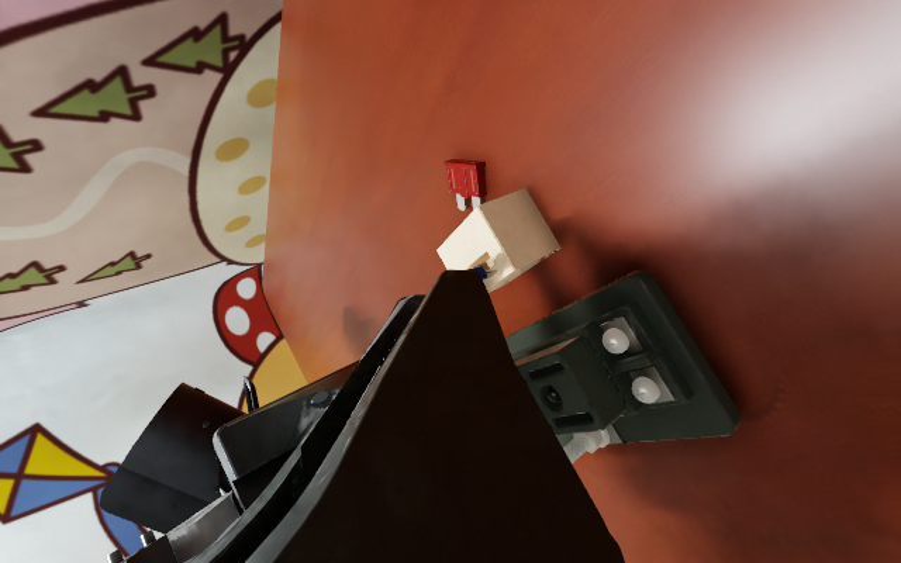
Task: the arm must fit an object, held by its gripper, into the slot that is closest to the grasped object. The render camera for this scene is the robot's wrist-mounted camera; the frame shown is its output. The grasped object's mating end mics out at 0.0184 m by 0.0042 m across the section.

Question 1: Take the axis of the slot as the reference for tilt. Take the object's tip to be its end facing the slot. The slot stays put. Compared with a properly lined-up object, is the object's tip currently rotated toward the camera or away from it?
The tip is rotated 6° away from the camera.

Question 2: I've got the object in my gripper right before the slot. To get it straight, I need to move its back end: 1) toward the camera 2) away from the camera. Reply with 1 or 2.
2

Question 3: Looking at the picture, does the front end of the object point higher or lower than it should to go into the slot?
lower

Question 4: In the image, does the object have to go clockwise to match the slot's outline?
Yes.

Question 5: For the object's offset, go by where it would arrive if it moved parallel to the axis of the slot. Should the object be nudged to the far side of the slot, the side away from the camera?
Yes

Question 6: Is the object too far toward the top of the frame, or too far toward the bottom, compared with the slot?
Too far toward the bottom
